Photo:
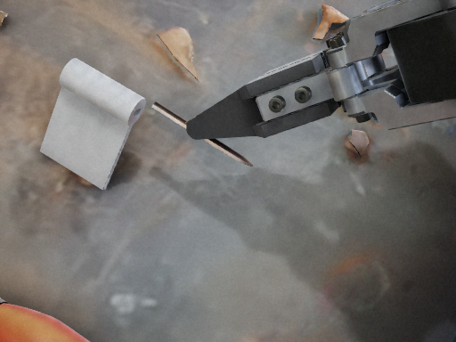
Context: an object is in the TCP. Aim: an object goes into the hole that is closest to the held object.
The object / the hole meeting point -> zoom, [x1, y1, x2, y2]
[120, 50, 220, 150]
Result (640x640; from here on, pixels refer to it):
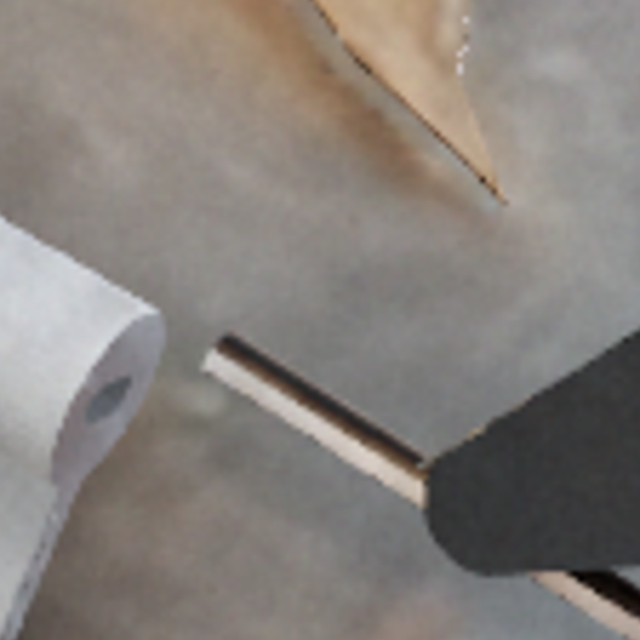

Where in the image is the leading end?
(216, 348)

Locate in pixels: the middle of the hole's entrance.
(107, 400)

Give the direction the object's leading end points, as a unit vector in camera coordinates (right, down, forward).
[-0.84, -0.53, 0.15]

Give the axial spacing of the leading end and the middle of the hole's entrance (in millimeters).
4.3

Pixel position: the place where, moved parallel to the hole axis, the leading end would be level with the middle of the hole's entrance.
(158, 314)
